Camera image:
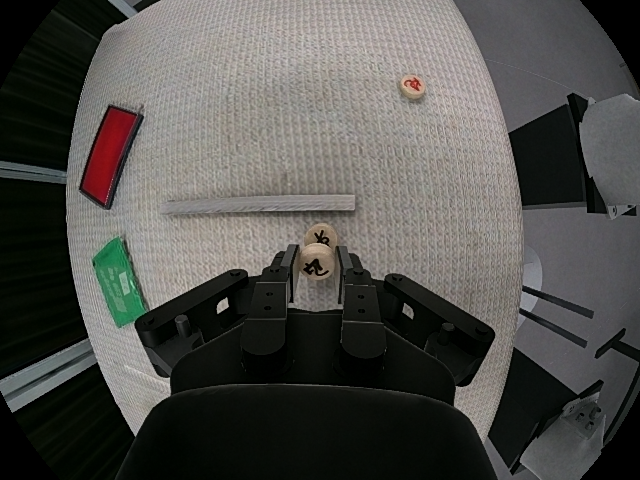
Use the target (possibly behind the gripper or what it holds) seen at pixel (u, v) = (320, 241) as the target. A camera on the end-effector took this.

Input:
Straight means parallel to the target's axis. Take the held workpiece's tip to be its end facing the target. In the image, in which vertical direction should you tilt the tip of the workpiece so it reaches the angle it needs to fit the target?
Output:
Down

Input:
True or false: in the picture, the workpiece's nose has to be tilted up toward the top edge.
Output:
False

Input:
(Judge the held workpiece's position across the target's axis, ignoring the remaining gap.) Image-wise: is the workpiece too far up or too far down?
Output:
Too far down

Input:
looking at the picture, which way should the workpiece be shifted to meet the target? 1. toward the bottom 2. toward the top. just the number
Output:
2

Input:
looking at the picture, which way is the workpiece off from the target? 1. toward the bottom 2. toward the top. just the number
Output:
1

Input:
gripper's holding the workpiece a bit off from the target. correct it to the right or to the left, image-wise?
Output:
to the right
